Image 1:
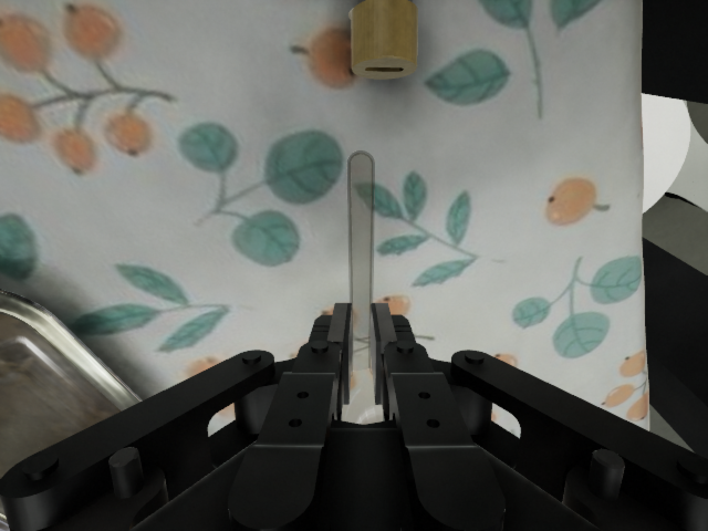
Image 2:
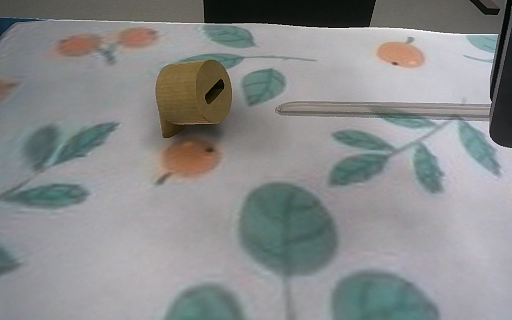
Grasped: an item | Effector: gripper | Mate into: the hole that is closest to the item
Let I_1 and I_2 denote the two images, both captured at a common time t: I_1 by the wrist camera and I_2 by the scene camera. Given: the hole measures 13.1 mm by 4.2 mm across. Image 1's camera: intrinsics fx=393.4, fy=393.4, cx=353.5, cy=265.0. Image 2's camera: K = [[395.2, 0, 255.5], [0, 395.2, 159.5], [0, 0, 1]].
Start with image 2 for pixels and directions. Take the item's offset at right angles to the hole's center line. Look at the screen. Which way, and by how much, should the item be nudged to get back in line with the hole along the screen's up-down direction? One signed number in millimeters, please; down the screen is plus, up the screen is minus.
-6.5 mm
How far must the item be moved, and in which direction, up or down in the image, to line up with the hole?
6.5 mm up
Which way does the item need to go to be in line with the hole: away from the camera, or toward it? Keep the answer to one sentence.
It needs to go away from the camera.
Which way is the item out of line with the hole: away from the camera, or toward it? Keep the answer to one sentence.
It is out of line toward the camera.
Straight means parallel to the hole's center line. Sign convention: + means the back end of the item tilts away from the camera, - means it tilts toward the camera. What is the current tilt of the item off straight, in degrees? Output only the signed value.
+2.4
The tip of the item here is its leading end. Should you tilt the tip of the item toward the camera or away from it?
away
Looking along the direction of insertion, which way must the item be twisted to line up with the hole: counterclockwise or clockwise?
counterclockwise
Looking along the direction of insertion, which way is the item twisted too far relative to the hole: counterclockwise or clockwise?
clockwise
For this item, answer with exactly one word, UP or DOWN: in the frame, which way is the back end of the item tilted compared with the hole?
DOWN
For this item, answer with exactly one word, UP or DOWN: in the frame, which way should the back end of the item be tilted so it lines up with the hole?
UP
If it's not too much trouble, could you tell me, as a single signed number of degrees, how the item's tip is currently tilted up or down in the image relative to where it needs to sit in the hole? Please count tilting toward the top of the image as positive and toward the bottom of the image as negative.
+4.2°
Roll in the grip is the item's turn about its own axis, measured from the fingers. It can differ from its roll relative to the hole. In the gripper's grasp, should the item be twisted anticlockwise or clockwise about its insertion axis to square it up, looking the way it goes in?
Anticlockwise
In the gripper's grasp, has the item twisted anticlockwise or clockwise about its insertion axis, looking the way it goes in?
Clockwise
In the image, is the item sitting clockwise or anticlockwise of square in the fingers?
clockwise
